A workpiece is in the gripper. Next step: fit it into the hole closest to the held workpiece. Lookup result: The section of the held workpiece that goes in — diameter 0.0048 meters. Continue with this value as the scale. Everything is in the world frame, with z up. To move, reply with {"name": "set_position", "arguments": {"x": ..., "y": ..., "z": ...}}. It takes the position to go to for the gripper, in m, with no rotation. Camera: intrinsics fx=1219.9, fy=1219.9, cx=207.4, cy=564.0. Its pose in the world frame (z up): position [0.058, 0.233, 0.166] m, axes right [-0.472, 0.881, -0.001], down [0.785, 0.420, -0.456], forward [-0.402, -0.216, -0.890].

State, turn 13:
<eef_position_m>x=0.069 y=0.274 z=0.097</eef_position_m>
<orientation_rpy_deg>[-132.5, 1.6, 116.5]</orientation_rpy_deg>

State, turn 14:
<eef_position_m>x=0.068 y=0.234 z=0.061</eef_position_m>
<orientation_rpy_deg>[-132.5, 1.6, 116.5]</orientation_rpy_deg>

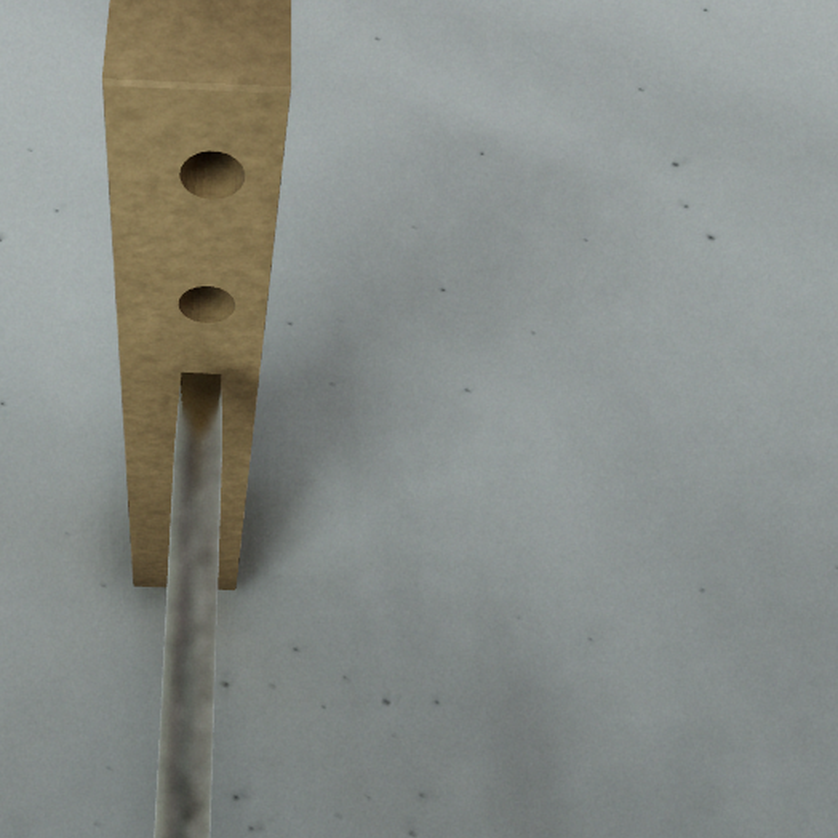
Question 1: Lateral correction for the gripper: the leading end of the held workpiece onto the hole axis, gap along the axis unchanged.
{"name": "set_position", "arguments": {"x": 0.068, "y": 0.234, "z": 0.066}}

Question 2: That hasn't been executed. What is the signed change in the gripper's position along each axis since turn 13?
x=-0.001 y=-0.040 z=-0.036
